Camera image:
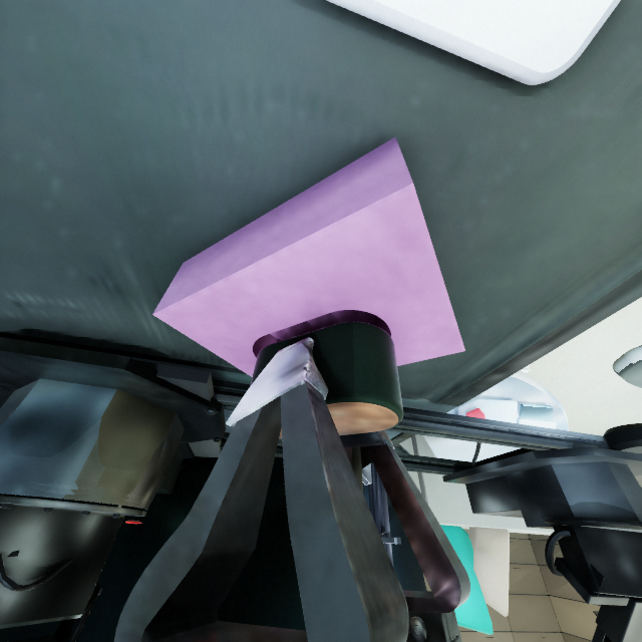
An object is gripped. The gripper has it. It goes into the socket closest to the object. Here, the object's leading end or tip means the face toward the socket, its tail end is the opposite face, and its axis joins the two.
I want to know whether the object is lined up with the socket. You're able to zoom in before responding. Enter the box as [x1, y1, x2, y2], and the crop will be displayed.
[150, 140, 460, 450]
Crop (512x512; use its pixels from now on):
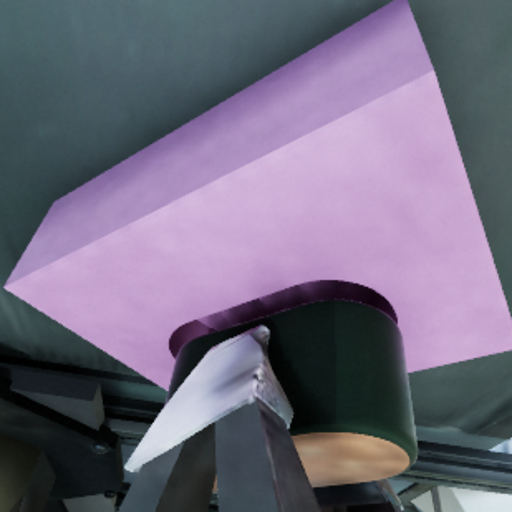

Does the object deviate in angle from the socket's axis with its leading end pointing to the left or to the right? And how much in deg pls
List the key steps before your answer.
Leading end at [283, 351]
10 mm back along its center line: [281, 382]
If it were straight, that would be at [281, 382]
The difference has a component of 0.4 px to the left
At about 3.6 px/mm, that's 0.4 / 3.6 = 0.1 mm
Its tail end leans asin(0.1 / 10) = 1° that way, so its leading end points to the right
Answer: 1° right

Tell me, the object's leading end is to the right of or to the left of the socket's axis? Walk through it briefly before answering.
Leading end at [283, 351], socket at [276, 340]
Gap along the axis ≈ 2.2 mm
Pushed straight in, it lands at [283, 345]
Its miss has a component of 7.0 px to the right
Scale that way ≈ 3.41 px/mm
Offset = 7.0 / 3.41 = 2.1 mm
Answer: Right

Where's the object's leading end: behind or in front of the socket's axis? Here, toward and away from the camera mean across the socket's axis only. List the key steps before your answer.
Leading end at [283, 351], socket at [276, 340]
Gap along the axis ≈ 2.2 mm
Pushed straight in, it lands at [283, 345]
Its miss has a component of 4.0 px away from the viewer
Scale that way ≈ 1.89 px/mm
Offset = 4.0 / 1.89 = 2.1 mm
Answer: Behind
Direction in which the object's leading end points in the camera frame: [0.06, -0.78, 0.63]
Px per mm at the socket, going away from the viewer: 1.9
